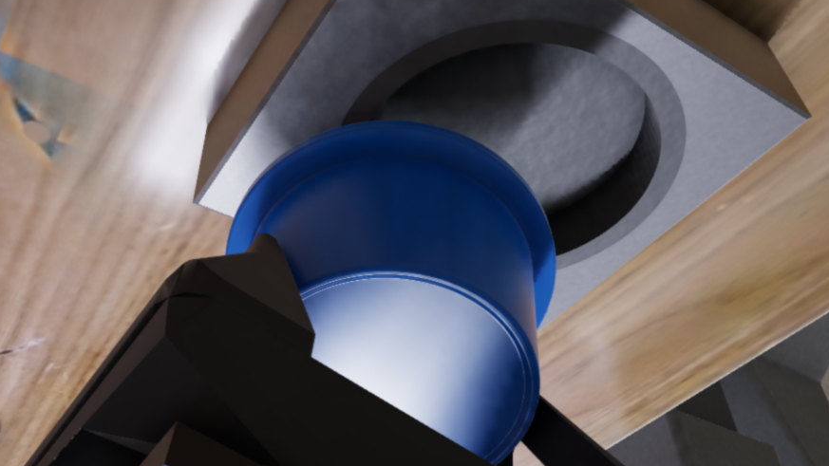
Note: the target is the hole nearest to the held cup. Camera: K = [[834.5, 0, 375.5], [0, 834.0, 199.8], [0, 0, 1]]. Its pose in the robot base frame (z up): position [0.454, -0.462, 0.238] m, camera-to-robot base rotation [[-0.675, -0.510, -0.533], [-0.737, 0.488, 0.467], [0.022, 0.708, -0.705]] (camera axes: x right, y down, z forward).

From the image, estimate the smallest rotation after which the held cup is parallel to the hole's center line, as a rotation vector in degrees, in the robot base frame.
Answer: [-9, -14, 0]
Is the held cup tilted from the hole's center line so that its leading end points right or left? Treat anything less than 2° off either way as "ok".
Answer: ok
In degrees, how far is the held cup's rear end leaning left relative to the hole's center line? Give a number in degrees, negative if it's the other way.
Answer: 0
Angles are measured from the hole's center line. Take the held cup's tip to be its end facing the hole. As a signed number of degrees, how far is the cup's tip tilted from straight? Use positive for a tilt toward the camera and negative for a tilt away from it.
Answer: -16°
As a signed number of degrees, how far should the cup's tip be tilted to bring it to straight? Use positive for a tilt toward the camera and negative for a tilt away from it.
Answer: +16°
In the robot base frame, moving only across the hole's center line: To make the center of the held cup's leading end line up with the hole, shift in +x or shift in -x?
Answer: -x
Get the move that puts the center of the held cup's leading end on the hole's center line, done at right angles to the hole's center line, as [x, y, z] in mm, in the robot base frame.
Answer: [-18.5, -27.7, 0.0]
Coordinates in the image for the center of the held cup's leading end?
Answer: (389, 268)
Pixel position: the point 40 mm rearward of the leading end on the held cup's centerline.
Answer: (387, 374)
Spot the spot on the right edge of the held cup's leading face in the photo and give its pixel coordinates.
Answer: (553, 250)
